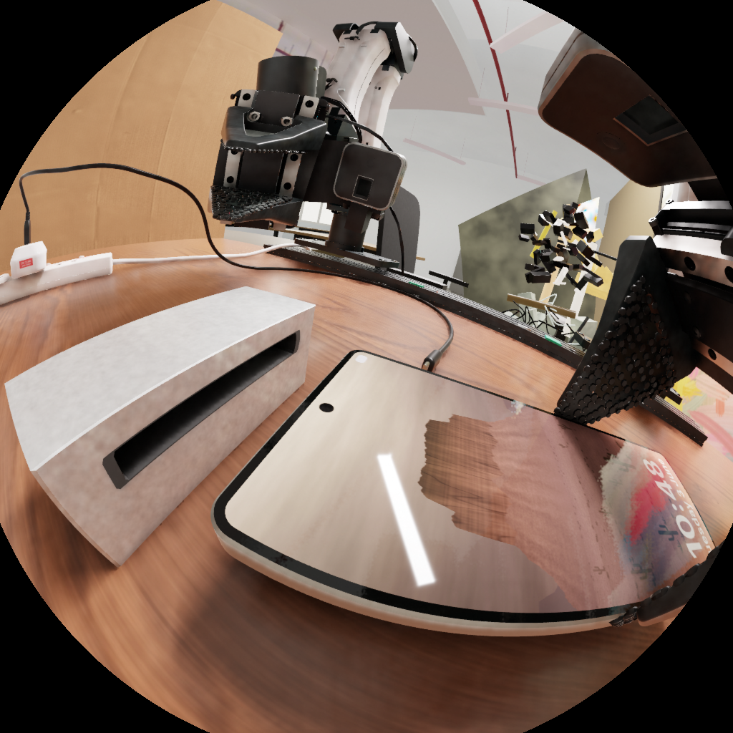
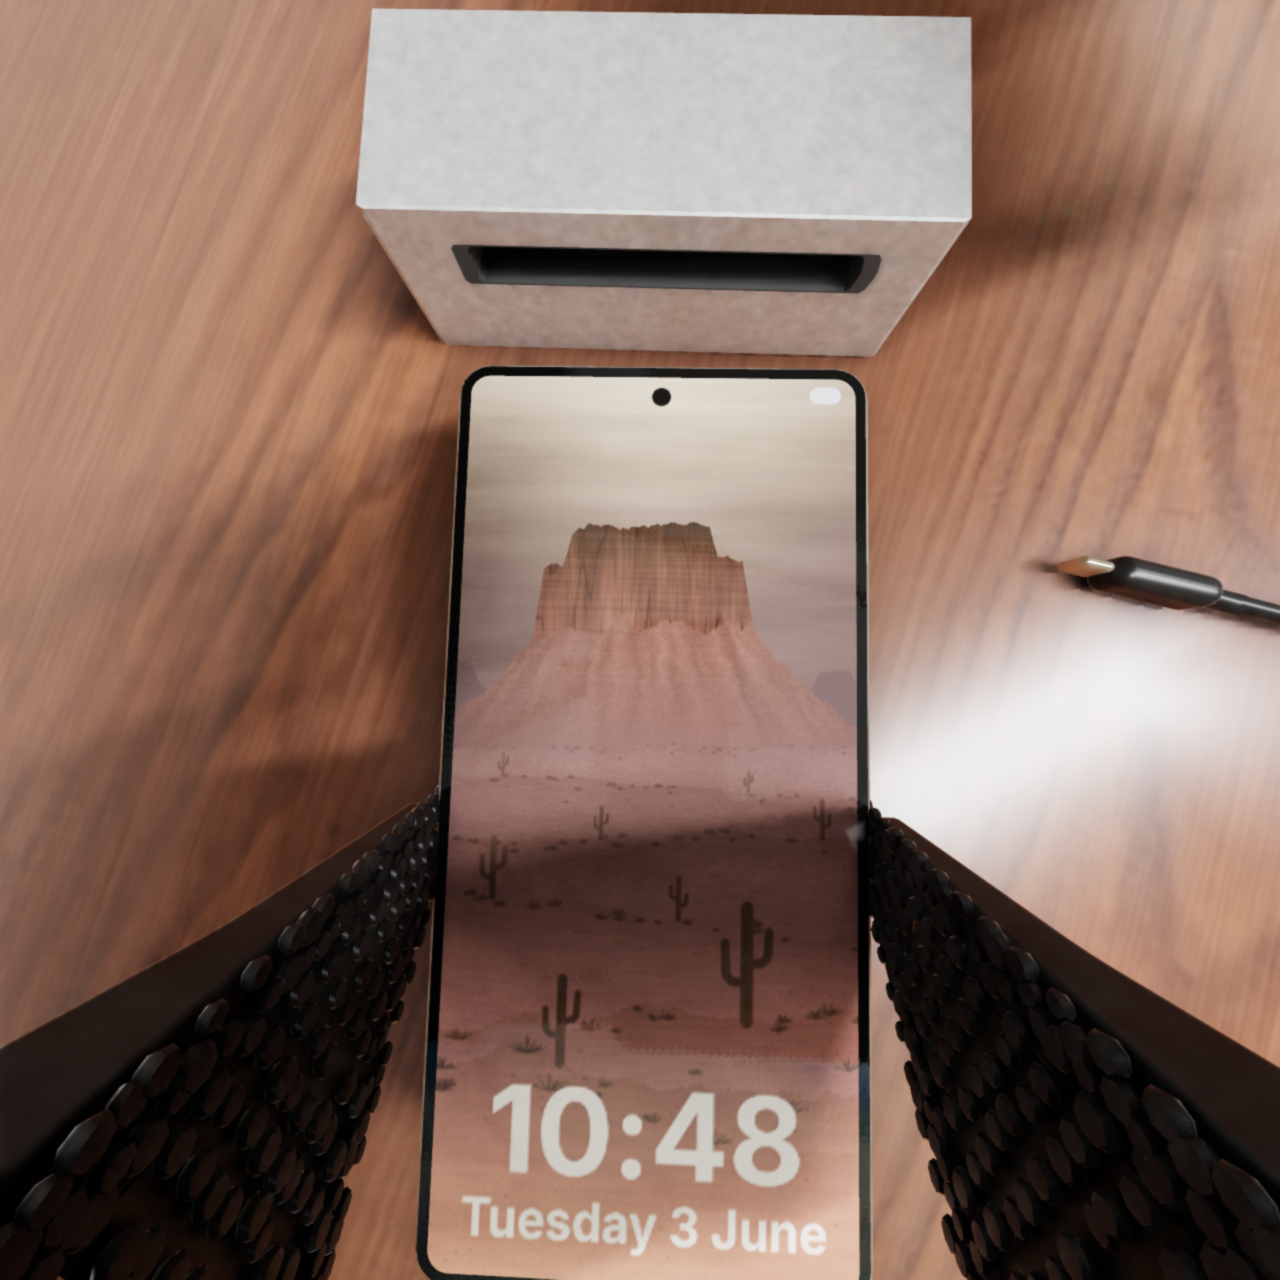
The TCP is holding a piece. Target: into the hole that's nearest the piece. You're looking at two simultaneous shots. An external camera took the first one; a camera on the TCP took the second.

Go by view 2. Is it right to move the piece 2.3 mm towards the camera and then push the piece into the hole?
No. That move goes the wrong way. Move the piece 2.3 mm away from the camera. Then push it straight in.

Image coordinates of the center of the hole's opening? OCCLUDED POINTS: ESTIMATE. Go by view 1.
(229, 386)

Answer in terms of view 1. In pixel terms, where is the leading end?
(301, 411)

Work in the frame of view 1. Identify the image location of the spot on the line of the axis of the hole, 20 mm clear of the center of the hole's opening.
(286, 412)

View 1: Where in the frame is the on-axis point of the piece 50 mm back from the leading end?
(489, 475)

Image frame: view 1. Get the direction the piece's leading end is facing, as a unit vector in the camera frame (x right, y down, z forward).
[-0.94, -0.31, 0.16]

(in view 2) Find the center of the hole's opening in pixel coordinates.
(665, 269)

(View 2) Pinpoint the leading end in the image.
(662, 377)

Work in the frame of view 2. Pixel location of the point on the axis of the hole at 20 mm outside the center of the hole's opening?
(661, 363)

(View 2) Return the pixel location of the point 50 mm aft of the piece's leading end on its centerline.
(655, 628)

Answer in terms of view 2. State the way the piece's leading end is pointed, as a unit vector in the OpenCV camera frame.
[0.03, -1.00, 0.07]

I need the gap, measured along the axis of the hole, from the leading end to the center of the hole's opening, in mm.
24.2 mm

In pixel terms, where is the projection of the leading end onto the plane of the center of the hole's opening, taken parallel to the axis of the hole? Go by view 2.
(667, 260)

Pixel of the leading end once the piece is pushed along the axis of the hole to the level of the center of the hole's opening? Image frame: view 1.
(229, 379)
